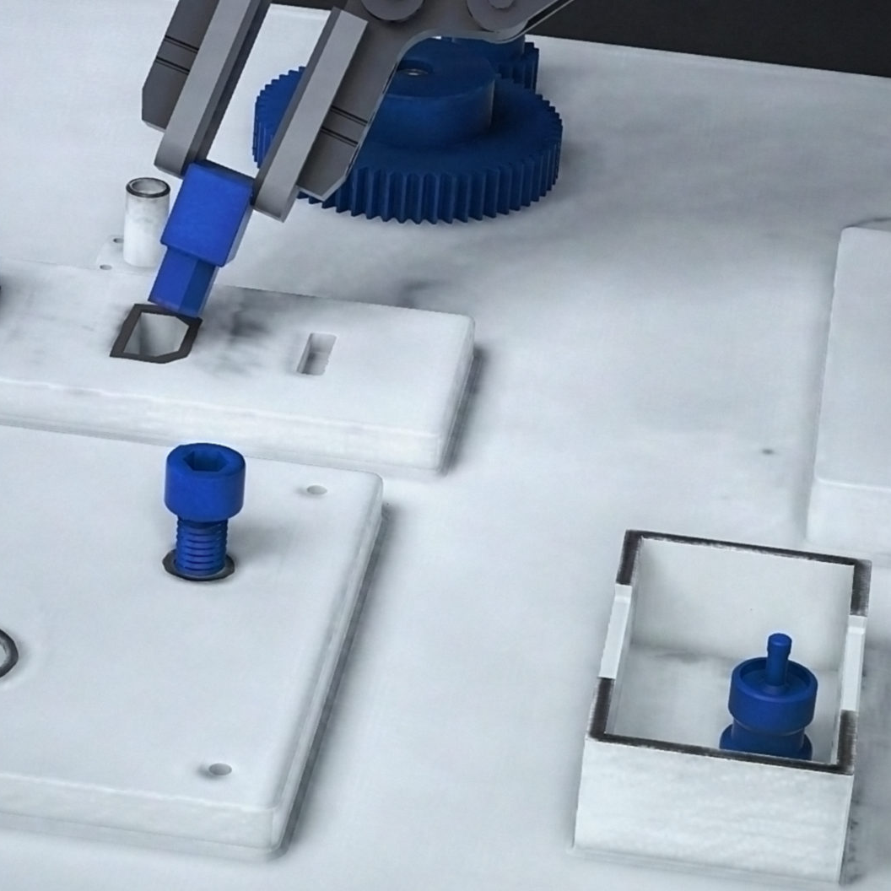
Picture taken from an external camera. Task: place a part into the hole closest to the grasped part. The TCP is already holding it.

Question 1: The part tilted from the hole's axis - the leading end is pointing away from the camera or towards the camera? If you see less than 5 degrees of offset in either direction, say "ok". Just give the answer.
Towards
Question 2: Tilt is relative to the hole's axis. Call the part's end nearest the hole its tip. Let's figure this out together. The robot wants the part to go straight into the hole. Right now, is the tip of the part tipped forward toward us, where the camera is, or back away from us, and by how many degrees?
Forward toward us, 19.1 degrees.
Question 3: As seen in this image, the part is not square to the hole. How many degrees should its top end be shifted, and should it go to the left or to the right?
18.1 degrees, to the left
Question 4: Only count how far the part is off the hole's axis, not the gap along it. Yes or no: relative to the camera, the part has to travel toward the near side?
No
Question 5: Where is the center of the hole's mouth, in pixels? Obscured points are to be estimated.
[157, 333]
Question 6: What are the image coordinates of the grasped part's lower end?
[175, 306]
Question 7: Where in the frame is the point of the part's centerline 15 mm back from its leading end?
[206, 227]
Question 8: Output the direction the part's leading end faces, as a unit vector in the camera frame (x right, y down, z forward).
[-0.37, 0.92, 0.12]
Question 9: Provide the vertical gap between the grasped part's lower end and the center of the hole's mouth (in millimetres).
7
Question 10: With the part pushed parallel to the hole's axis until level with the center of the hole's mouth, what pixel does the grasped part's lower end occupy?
[174, 342]
